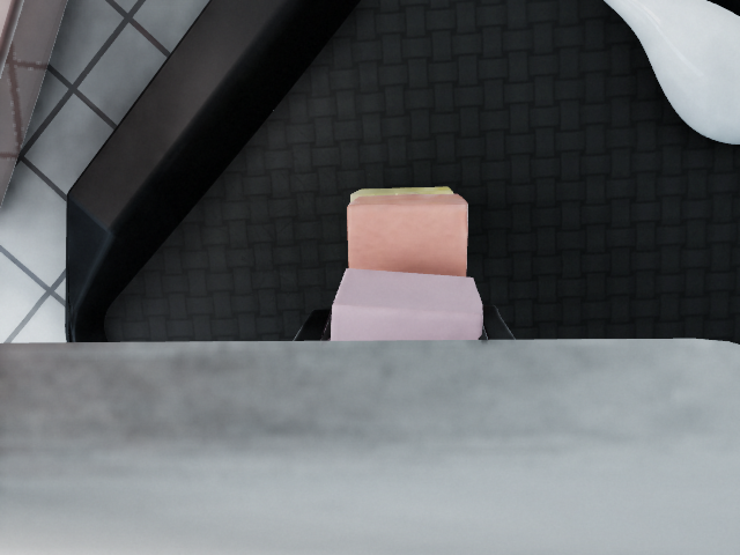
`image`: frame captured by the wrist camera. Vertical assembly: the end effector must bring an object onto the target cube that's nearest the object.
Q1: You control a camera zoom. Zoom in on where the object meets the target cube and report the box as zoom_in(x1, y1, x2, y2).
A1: zoom_in(230, 130, 580, 480)
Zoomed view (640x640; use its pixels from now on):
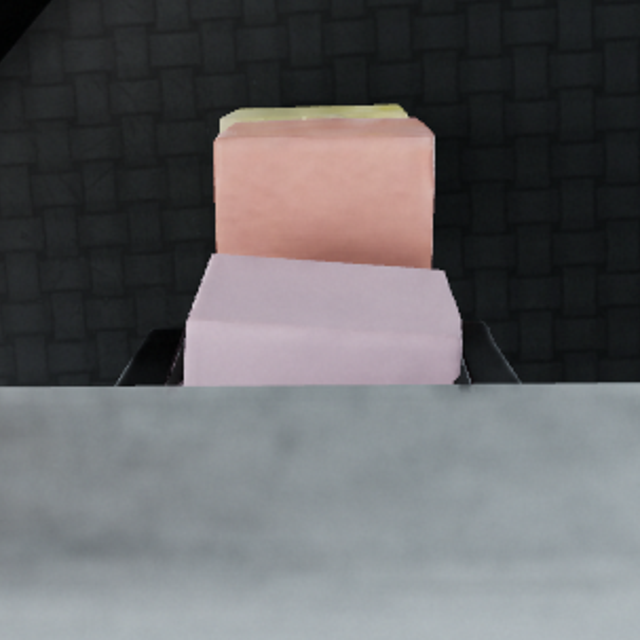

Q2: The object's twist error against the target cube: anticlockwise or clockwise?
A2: The twist error is clockwise.

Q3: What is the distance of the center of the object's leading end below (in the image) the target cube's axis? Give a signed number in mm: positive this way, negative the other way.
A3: 16.4

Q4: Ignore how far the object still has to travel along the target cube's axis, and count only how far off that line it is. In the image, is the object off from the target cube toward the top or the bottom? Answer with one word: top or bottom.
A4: bottom

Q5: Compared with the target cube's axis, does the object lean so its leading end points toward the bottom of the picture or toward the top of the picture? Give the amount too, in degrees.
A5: Up, 4°

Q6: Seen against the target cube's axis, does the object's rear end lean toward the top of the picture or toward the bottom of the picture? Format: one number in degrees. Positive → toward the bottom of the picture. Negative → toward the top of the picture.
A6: 4
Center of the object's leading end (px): [318, 370]
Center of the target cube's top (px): [324, 244]
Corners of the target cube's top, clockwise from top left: [211, 137], [434, 131], [435, 350], [219, 353]
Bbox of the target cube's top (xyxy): [211, 131, 435, 353]
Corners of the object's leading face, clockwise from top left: [210, 251], [445, 269], [423, 485], [198, 467]
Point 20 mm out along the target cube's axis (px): [321, 268]

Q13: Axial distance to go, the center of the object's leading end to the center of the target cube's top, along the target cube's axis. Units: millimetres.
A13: Hard to tell from nearly end-on: roughly 6 to 27 mm. A side view would help.
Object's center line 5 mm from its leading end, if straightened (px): [318, 380]
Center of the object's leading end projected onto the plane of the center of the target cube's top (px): [321, 346]
